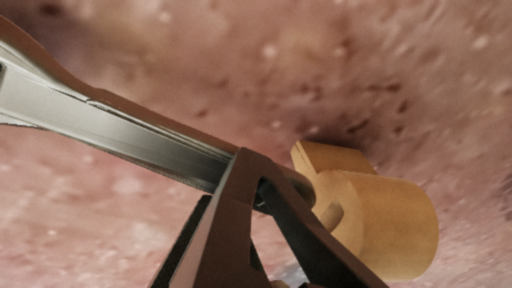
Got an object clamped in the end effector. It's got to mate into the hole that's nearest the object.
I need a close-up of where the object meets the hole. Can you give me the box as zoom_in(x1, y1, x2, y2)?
zoom_in(140, 18, 410, 288)
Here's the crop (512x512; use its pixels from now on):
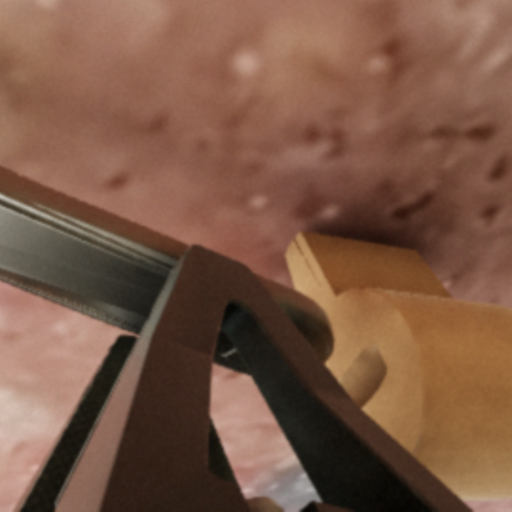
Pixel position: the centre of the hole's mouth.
(352, 391)
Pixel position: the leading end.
(323, 355)
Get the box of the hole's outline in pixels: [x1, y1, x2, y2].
[322, 345, 386, 434]
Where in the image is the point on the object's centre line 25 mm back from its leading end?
(230, 317)
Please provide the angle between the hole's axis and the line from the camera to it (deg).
54
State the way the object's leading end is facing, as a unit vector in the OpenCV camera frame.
[0.83, 0.38, 0.42]
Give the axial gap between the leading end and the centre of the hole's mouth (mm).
8.8
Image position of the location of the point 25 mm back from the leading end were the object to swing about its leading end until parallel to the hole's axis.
(222, 347)
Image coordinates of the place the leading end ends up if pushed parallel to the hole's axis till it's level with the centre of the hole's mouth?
(356, 358)
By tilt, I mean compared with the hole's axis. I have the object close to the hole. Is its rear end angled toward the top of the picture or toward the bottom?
Top
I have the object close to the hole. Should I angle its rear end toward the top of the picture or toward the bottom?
Bottom
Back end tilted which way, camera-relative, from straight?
Toward the camera.
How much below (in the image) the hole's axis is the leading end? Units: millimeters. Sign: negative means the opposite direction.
-7.3
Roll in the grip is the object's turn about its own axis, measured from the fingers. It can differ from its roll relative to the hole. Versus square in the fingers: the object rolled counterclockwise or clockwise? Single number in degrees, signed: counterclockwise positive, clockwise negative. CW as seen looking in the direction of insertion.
-2
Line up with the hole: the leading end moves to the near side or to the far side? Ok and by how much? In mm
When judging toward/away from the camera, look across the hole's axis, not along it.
1.1 mm to the far side
